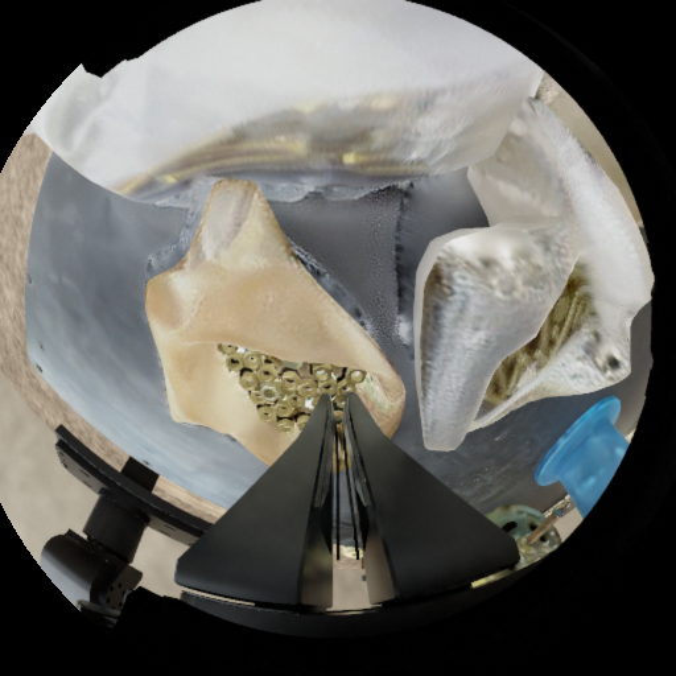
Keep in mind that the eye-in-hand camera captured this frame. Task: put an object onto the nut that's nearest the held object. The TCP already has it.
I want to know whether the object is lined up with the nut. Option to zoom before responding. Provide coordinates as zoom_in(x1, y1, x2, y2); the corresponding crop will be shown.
zoom_in(280, 340, 420, 480)
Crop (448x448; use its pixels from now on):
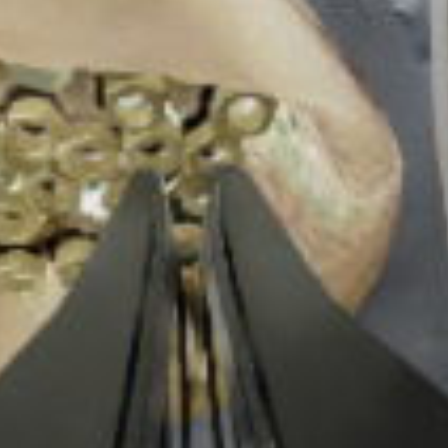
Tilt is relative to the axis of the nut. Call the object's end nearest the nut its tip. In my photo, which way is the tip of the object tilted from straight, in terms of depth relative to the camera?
Away from the camera
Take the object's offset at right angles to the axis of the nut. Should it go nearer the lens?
No
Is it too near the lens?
Yes
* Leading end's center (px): (184, 224)
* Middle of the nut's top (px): (51, 196)
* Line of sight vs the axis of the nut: 41°
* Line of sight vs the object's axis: 32°
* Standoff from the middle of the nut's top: 10.9 mm
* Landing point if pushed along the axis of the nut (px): (182, 171)
